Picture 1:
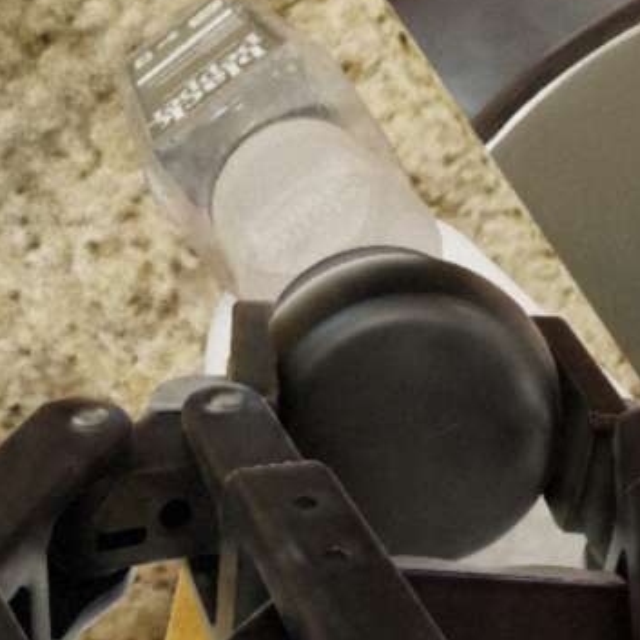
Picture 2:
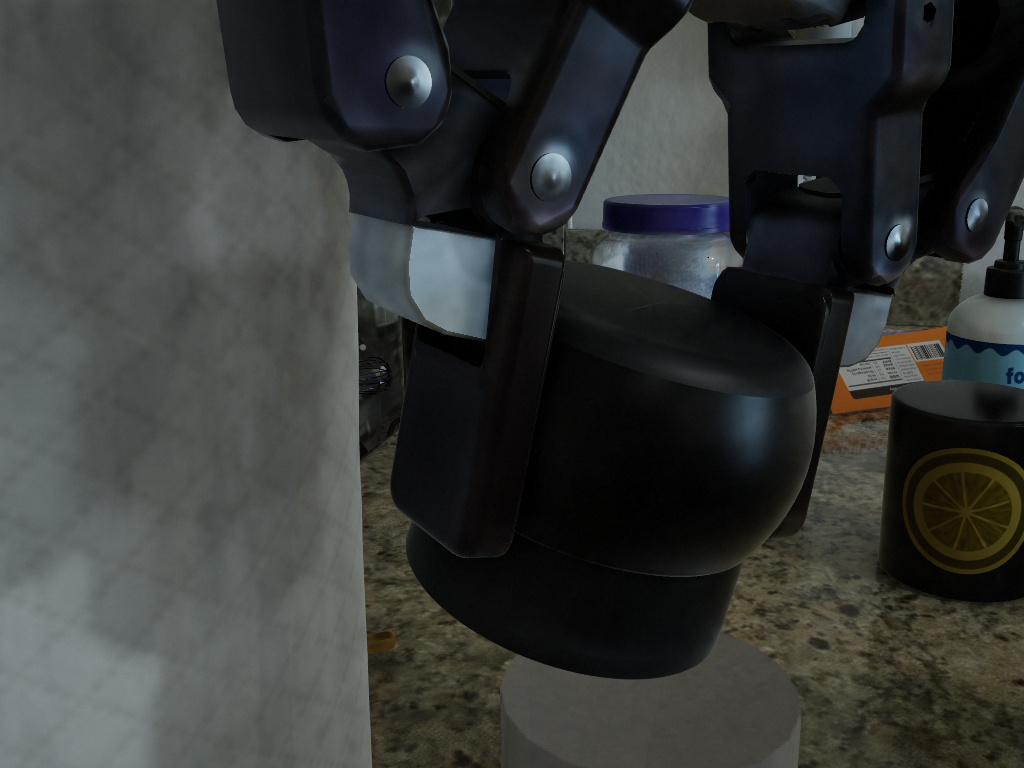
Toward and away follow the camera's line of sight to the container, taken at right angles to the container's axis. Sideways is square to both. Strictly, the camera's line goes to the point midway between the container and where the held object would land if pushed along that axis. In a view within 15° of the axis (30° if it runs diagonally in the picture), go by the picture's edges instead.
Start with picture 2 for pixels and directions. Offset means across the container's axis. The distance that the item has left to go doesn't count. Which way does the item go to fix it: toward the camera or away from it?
Toward the camera, 9 mm.
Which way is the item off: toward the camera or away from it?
Away from the camera, 9 mm.
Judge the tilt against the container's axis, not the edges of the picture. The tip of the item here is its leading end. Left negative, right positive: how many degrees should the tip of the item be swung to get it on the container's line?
17°
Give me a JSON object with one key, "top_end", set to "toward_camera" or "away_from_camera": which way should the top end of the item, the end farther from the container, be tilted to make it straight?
{"top_end": "away_from_camera"}
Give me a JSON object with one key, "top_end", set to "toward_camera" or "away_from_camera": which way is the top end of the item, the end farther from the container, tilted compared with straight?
{"top_end": "toward_camera"}
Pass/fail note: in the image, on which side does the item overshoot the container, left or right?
Left
